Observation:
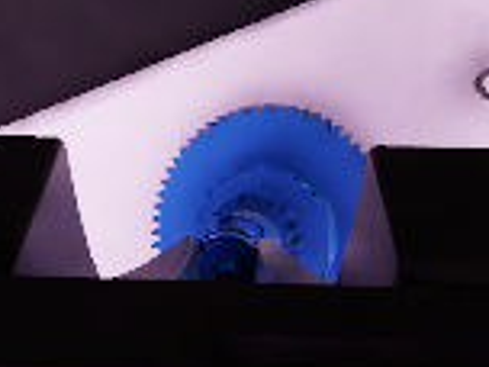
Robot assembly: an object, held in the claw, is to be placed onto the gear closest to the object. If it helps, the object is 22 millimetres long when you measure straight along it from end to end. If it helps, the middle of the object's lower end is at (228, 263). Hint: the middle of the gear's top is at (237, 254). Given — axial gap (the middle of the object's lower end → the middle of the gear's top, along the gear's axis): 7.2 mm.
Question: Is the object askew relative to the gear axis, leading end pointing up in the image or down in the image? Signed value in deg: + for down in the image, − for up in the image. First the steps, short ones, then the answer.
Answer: Leading end at (228, 263)
20 mm back along its center line: (226, 276)
If it were straight, that would be at (201, 283)
The difference has a component of 8.0 px up in the image
At about 6.0 px/mm, that's 8.0 / 6.0 = 1.3 mm
Its back end leans asin(1.3 / 20) = 4° that way, so its leading end points down in the image
Answer: 4

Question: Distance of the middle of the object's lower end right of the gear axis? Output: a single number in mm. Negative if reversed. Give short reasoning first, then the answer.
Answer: Leading end at (228, 263), gear at (237, 254)
Gap along the axis ≈ 7.2 mm
Pushed straight on, it lands at (237, 257)
Its miss has a component of 0.3 px left
Scale that way ≈ 4.61 px/mm
Offset = 0.3 / 4.61 = 0.1 mm
Answer: -0.1

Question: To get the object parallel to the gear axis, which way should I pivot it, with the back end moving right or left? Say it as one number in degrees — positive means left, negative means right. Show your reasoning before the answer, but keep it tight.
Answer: Leading end at (228, 263)
20 mm back along its center line: (226, 276)
If it were straight, that would be at (201, 283)
The difference has a component of 24.7 px right
At about 5.39 px/mm, that's 24.7 / 5.39 = 4.6 mm
Its back end leans asin(4.6 / 20) = 13° that way, so its leading end points left
Answer: 13

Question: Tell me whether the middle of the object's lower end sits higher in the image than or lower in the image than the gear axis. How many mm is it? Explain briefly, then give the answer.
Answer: Leading end at (228, 263), gear at (237, 254)
Gap along the axis ≈ 7.2 mm
Pushed straight on, it lands at (237, 257)
Its miss has a component of 2.3 px down in the image
Scale that way ≈ 5.06 px/mm
Offset = 2.3 / 5.06 = 0.5 mm
Answer: lower, 0.5 mm

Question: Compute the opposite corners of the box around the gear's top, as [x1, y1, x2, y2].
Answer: [203, 216, 272, 294]

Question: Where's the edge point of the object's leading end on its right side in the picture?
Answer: (264, 263)

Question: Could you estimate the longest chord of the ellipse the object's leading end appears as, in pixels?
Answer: 77 px

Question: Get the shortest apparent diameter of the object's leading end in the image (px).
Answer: 71 px

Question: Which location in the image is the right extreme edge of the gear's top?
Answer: (273, 256)

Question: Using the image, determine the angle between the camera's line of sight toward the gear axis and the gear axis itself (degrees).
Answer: 17 degrees
